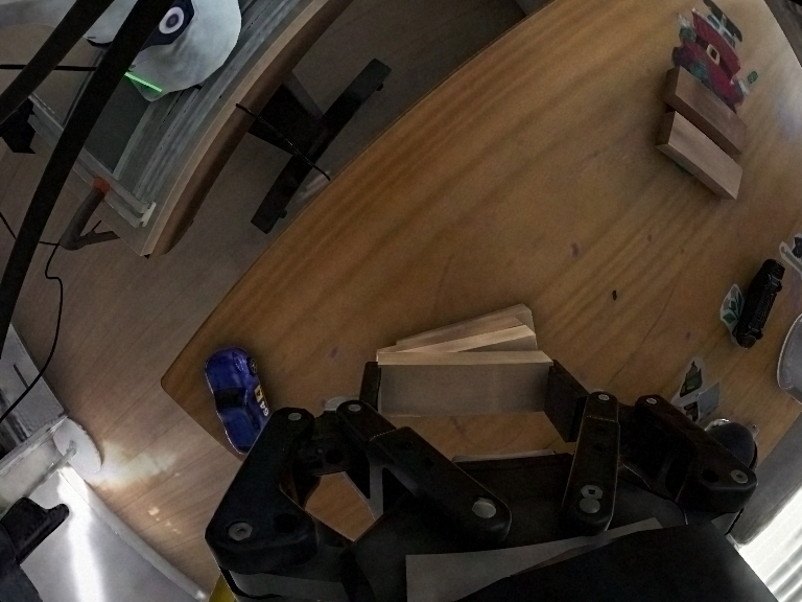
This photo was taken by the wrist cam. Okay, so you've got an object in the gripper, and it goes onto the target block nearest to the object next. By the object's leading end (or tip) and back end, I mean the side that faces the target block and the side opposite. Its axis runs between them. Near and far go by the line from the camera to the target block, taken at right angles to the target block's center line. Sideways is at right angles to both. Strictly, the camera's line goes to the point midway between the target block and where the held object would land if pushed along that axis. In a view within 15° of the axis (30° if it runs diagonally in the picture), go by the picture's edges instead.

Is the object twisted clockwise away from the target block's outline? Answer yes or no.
Yes
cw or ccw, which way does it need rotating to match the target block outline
ccw
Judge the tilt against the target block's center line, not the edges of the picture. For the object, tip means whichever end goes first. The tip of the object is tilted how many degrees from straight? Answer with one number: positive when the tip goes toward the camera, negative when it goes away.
-2°
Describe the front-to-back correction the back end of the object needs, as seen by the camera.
Leaning away from the camera
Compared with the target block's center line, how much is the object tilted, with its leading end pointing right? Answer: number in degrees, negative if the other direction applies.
-1
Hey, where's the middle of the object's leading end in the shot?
(461, 376)
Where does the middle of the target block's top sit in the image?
(460, 375)
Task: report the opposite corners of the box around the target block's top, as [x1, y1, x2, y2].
[374, 333, 539, 413]
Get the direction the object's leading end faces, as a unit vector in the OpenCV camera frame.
[-0.01, -0.22, 0.98]
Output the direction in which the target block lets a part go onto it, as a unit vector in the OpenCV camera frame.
[-0.01, -0.25, 0.97]
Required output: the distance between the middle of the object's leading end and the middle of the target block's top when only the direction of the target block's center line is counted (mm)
2 mm
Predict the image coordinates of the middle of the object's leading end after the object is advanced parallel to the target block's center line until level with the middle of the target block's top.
(461, 375)
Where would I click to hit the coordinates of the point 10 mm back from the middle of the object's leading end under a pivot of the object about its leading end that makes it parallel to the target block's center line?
(465, 386)
